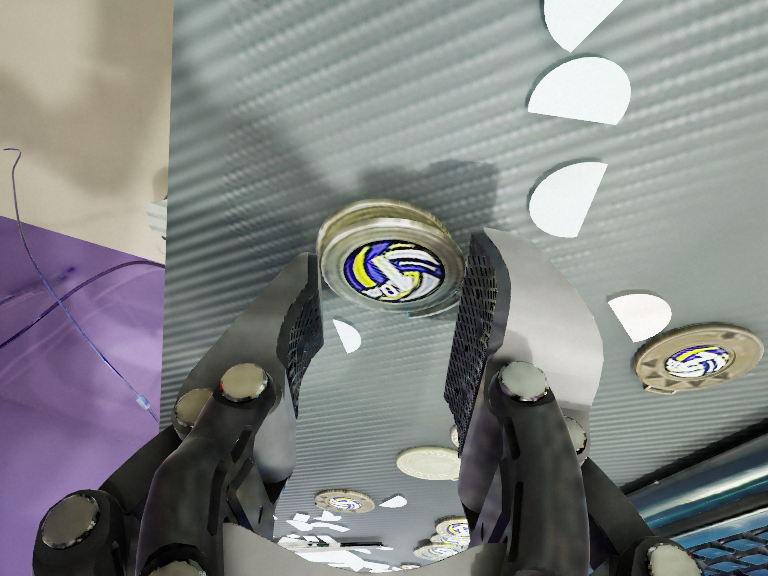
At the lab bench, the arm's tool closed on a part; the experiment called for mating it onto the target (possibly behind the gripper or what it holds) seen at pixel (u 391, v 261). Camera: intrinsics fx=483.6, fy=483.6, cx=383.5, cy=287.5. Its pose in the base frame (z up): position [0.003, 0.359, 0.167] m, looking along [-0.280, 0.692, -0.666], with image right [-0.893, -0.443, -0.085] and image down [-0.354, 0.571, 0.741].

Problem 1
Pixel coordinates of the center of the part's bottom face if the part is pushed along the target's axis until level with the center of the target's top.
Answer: (398, 258)
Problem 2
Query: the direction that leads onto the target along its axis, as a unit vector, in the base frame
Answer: [0.00, 0.00, -1.00]
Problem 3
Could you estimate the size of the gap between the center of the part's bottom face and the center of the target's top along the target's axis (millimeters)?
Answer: 5.4 mm
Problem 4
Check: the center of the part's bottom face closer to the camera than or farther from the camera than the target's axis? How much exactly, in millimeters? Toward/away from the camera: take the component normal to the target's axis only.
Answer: closer, 1.4 mm
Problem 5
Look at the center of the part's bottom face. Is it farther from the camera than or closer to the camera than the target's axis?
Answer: closer
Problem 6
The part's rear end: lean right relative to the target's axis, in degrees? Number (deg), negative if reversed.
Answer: +1.6
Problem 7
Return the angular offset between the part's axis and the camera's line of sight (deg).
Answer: 52.2°
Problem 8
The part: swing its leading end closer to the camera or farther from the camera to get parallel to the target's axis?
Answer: farther
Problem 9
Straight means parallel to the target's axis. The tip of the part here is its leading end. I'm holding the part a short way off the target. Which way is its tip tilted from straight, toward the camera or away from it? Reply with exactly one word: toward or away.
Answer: toward
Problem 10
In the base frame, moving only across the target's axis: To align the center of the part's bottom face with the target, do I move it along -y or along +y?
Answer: +y
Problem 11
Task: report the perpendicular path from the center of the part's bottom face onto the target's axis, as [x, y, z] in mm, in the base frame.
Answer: [1.2, 2.1, 0.0]
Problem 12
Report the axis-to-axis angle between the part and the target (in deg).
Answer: 6.2°
